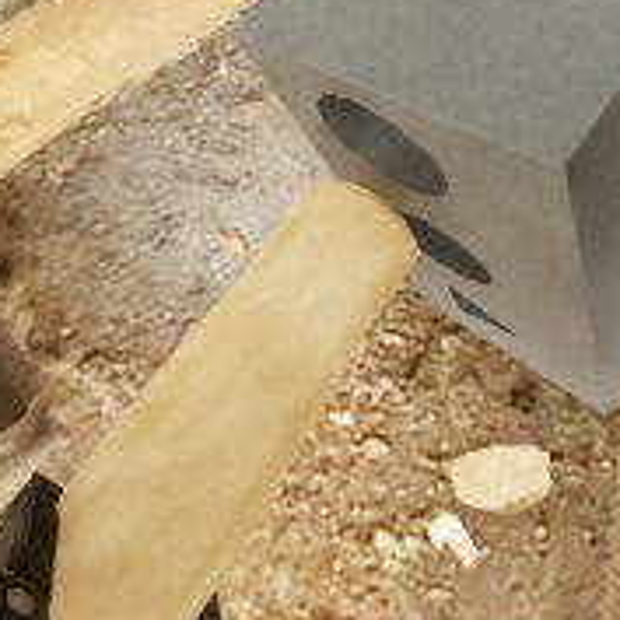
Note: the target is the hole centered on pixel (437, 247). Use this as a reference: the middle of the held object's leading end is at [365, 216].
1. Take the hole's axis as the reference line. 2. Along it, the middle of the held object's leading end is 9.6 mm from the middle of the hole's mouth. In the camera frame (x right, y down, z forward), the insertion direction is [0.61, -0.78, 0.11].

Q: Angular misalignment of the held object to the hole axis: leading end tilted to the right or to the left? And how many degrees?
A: left, 3°
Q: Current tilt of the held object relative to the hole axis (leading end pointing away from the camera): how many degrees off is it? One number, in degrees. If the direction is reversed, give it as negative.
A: +12
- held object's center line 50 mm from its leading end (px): [246, 386]
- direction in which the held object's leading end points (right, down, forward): [0.58, -0.75, 0.32]
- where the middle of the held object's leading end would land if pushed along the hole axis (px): [388, 186]
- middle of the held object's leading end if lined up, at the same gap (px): [417, 274]
